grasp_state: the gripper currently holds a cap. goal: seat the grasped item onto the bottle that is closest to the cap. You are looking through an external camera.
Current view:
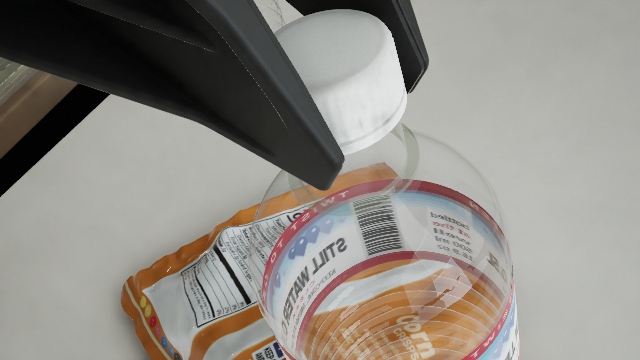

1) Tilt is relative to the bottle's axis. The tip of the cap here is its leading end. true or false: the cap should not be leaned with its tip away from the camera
false
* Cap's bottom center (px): (337, 107)
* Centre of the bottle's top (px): (351, 159)
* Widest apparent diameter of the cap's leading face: 139 px
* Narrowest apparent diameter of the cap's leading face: 89 px
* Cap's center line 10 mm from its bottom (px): (325, 69)
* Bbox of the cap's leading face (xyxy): [271, 63, 406, 157]
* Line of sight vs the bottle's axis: 45°
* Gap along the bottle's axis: 16 mm
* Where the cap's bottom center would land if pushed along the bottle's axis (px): (353, 160)
